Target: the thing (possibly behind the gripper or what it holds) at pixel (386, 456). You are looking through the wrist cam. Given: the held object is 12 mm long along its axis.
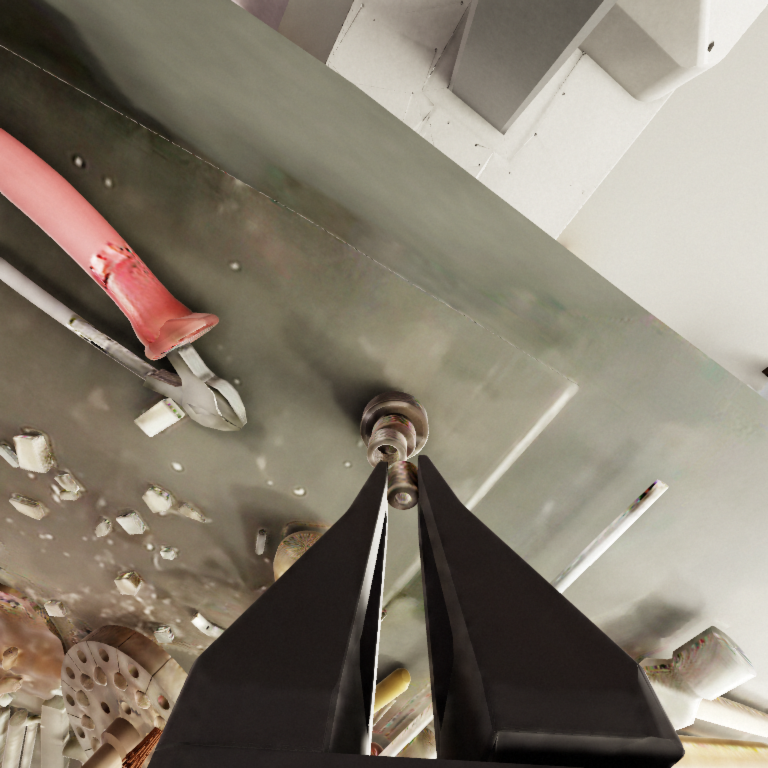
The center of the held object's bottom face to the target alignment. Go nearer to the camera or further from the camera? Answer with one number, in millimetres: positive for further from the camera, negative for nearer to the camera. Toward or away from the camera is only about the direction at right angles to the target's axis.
2
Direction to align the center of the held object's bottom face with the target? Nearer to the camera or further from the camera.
further
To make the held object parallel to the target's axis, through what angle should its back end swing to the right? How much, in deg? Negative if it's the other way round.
-1
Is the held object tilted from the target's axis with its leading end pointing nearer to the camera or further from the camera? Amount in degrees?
nearer, 7 degrees
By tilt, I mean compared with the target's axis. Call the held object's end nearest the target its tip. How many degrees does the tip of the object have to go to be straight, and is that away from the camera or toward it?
7°, away from the camera
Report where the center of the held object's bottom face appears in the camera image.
(402, 471)
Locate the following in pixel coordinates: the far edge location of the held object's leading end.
(401, 483)
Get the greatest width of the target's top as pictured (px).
41 px
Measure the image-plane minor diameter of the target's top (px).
34 px
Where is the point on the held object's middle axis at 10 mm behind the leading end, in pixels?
(403, 493)
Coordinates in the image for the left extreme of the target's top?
(366, 455)
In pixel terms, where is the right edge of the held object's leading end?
(419, 472)
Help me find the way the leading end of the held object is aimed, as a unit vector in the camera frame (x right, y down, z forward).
[0.04, -0.48, 0.88]
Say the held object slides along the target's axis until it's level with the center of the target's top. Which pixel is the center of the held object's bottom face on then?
(402, 452)
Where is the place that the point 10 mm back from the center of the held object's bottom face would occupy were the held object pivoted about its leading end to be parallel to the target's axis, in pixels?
(402, 490)
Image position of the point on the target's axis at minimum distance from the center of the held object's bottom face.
(385, 476)
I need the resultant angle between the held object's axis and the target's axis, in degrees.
7 degrees
